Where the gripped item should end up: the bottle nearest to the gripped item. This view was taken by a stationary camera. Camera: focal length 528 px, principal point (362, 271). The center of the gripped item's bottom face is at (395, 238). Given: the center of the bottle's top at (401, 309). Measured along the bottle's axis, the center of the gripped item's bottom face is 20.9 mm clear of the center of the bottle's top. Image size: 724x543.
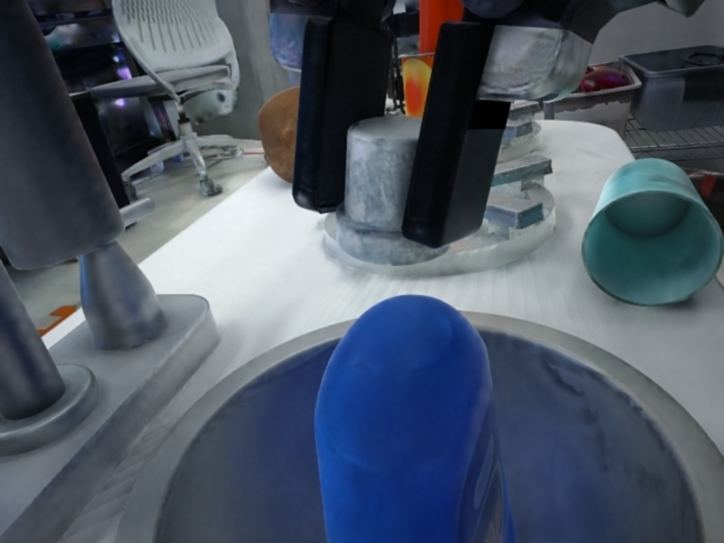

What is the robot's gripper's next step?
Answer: Swing the gripped item's top 7° left and 4° away from the camera, pivoting on its bottom. Shift the gripped item 4 mm away from the camera. Then slide it straight on.

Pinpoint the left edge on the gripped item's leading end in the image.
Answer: (337, 239)

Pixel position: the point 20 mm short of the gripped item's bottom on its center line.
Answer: (396, 148)

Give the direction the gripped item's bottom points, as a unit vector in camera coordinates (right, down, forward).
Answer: [0.02, 0.86, 0.50]

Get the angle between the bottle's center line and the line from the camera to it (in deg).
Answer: 59°

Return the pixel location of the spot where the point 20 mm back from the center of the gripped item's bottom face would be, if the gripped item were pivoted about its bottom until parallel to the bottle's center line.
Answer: (383, 148)

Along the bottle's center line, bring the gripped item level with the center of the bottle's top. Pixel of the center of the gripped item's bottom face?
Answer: (405, 318)
